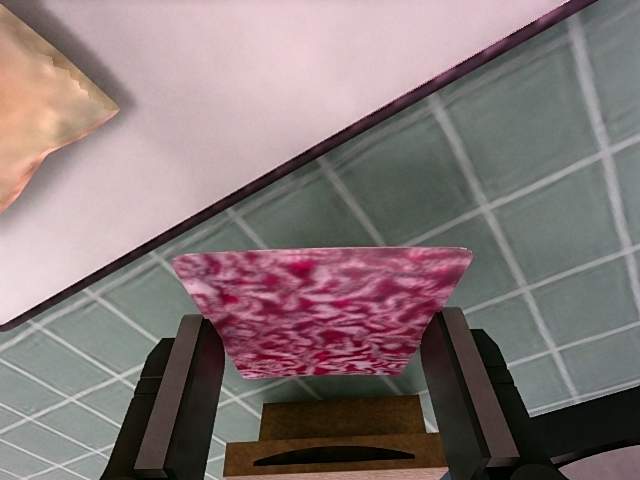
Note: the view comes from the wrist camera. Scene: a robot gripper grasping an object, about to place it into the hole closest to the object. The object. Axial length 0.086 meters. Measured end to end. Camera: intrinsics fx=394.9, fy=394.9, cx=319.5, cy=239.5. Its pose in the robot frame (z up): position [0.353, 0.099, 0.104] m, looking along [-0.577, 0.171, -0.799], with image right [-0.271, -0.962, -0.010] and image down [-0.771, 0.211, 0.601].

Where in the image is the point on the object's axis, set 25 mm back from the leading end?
[322, 354]

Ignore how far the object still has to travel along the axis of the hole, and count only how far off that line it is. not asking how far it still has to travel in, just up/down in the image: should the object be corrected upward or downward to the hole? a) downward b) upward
a

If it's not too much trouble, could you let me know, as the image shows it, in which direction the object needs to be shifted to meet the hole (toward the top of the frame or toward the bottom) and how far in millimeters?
Toward the bottom of the frame, 21.4 mm

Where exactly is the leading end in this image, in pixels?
[322, 375]

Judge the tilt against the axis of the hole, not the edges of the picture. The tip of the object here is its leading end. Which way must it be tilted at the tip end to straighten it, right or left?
right

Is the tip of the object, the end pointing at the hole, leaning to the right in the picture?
No

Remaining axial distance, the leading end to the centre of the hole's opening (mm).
Unclear when looking along the axis: about 14 to 32 mm. A side view would help.

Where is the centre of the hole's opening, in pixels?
[332, 454]

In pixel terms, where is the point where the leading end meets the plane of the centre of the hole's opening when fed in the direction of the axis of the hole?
[329, 395]

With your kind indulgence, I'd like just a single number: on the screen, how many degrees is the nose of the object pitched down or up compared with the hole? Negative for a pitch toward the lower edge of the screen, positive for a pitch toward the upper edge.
+4°

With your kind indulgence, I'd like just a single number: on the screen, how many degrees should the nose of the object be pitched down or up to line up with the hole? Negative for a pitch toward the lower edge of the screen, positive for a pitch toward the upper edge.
-4°

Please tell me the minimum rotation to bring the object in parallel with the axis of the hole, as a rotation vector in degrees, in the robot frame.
[-1, 4, 6]

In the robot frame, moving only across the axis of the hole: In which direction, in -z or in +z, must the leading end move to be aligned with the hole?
+z

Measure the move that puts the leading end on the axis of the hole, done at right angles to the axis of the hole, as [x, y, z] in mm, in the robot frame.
[-5.7, 0.5, 20.6]

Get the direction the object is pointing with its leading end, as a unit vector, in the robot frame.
[-0.91, 0.25, -0.34]

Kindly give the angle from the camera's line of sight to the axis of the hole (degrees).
10°
